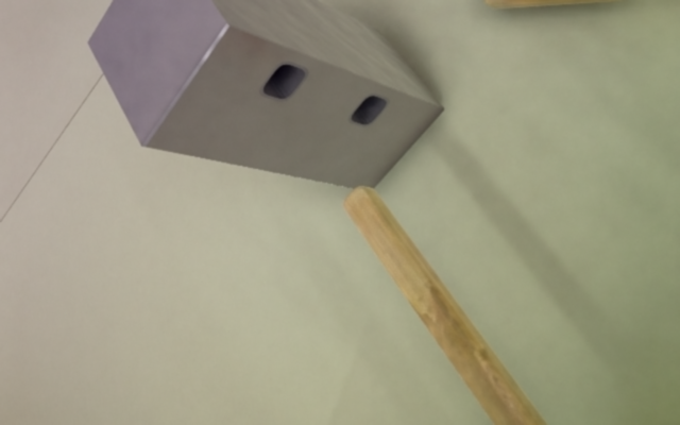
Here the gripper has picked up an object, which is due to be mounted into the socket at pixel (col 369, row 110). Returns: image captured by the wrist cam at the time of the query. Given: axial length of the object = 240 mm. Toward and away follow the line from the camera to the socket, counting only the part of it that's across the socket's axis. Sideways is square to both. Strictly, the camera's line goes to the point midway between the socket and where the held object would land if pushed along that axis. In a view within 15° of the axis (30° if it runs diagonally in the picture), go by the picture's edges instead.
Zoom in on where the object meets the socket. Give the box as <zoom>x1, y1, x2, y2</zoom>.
<zoom>200, 20, 470, 290</zoom>
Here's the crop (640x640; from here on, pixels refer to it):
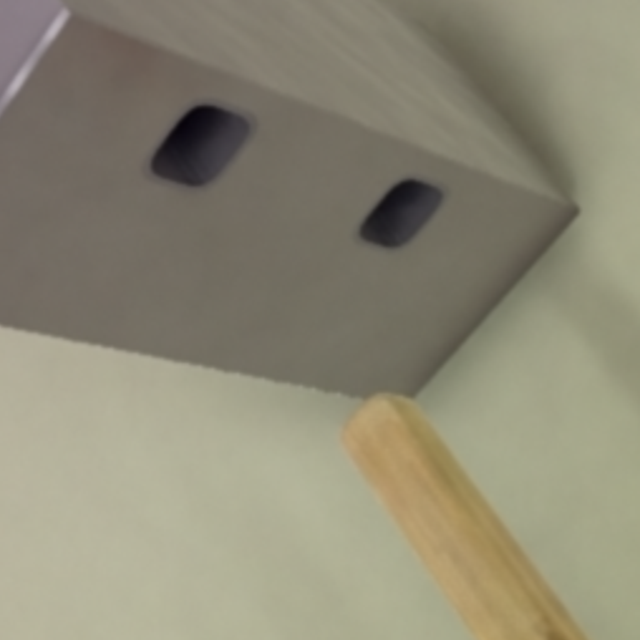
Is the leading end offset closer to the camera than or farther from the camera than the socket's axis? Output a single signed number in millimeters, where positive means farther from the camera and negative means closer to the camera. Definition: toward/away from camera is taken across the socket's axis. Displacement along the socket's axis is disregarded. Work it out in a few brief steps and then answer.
Leading end at (370, 413), socket at (401, 214)
Gap along the axis ≈ 27.5 mm
Pushed straight in, it lands at (241, 227)
Its miss has a component of 85.0 px closer to the camera
Scale that way ≈ 5.39 px/mm
Offset = 85.0 / 5.39 = 15.8 mm
=> -15.8
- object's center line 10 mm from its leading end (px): (424, 489)
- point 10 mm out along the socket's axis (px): (447, 274)
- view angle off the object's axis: 63°
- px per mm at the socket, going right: 8.9
